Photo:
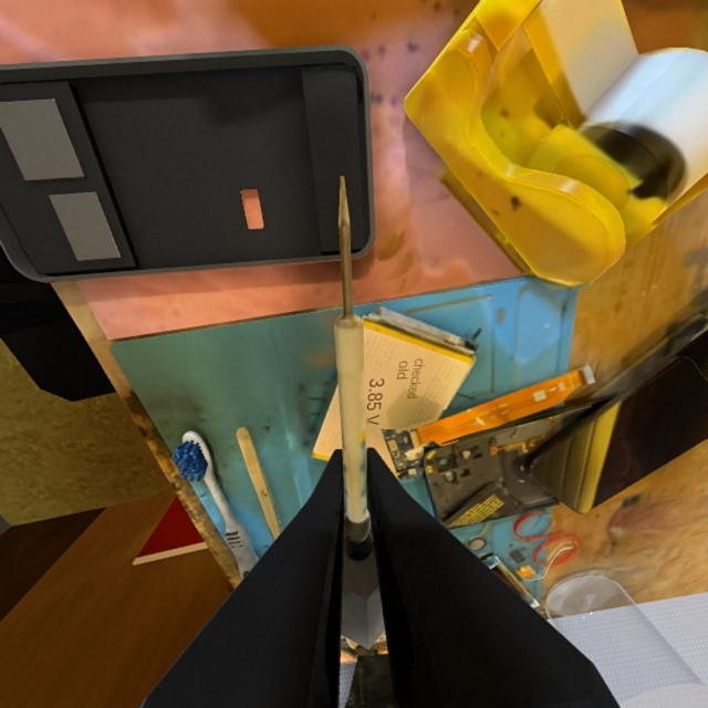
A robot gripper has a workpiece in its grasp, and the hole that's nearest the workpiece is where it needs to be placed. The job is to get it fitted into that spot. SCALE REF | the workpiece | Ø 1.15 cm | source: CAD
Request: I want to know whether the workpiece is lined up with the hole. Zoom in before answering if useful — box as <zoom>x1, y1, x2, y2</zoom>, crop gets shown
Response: <zoom>210, 430, 460, 680</zoom>
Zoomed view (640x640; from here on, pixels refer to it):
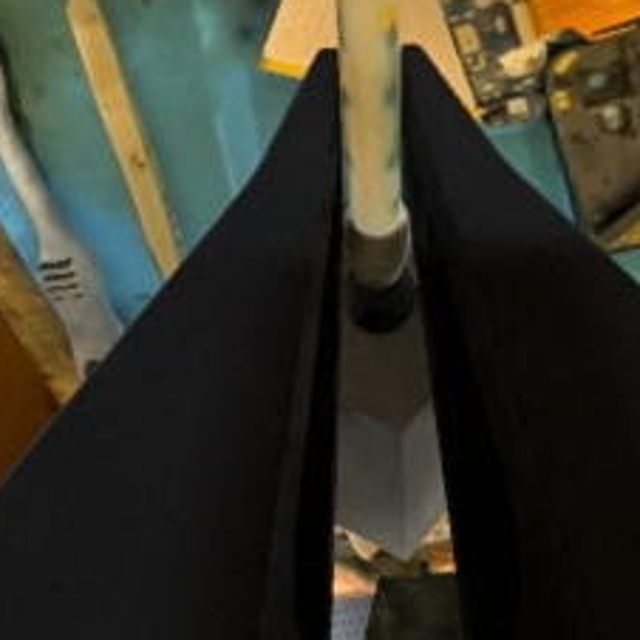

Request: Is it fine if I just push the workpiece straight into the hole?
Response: No. Tilt the workpiece's tail end 4.0° away from the viewer, pivoting on its leading end. Shift the workpiece 0.011 m away from the viewer. Then push it straight in.
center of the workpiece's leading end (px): (377, 259)
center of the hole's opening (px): (378, 292)
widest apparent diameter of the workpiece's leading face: 59 px
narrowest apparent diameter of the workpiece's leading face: 55 px
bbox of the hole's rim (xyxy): [341, 254, 416, 334]
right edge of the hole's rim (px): (416, 289)
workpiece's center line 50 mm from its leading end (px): (367, 46)
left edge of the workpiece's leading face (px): (349, 261)
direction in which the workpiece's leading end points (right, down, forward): [0.03, 0.90, 0.43]
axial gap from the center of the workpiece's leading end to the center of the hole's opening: 0.026 m
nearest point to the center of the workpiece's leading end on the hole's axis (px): (373, 203)
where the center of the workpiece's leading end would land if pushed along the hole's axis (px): (382, 351)
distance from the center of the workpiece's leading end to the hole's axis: 0.011 m
